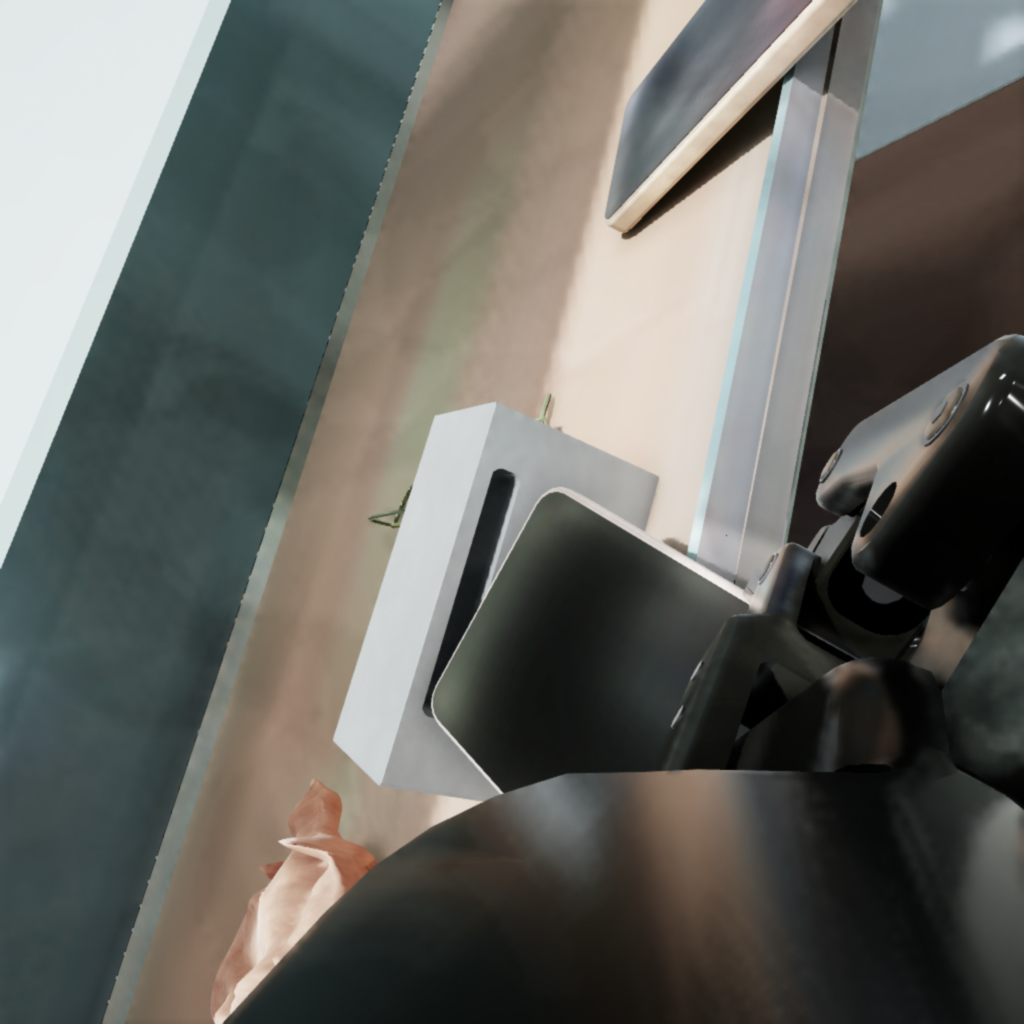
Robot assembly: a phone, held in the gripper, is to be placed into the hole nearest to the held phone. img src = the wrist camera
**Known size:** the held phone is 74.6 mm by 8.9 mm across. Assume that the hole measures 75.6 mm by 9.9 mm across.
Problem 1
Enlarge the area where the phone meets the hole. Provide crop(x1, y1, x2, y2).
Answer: crop(280, 340, 780, 840)
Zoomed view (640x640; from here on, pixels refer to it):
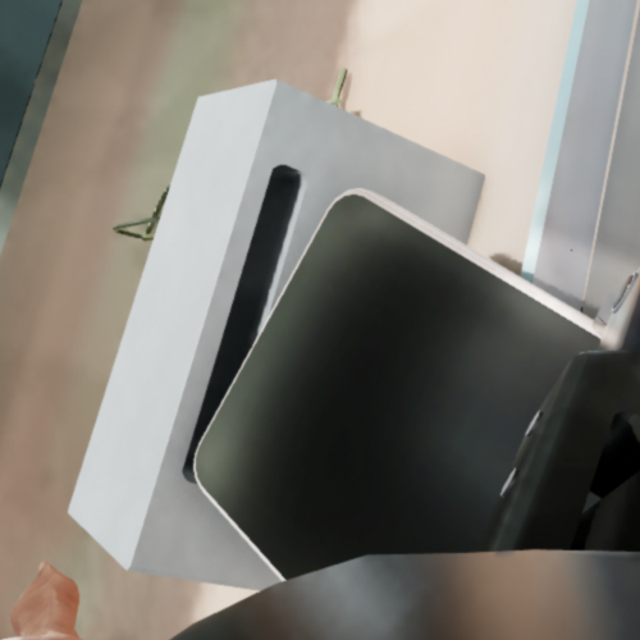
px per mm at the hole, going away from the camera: 3.8
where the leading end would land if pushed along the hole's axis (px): [247, 322]
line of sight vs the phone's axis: 49°

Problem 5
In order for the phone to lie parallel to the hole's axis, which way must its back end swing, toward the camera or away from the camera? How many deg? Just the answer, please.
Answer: toward, 17°
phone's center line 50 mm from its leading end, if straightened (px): [406, 361]
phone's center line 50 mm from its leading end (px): [429, 459]
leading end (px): [271, 328]
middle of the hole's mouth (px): [246, 322]

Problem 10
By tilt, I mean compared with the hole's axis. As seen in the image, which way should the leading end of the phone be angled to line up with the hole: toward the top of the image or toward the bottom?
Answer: bottom

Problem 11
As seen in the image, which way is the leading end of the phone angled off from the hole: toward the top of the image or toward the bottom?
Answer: top

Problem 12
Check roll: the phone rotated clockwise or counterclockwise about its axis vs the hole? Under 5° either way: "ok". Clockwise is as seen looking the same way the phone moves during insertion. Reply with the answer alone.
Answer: ok

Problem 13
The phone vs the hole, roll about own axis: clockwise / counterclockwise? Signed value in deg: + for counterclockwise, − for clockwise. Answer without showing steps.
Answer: -2
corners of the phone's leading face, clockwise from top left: [334, 188], [357, 199], [212, 460], [186, 456]
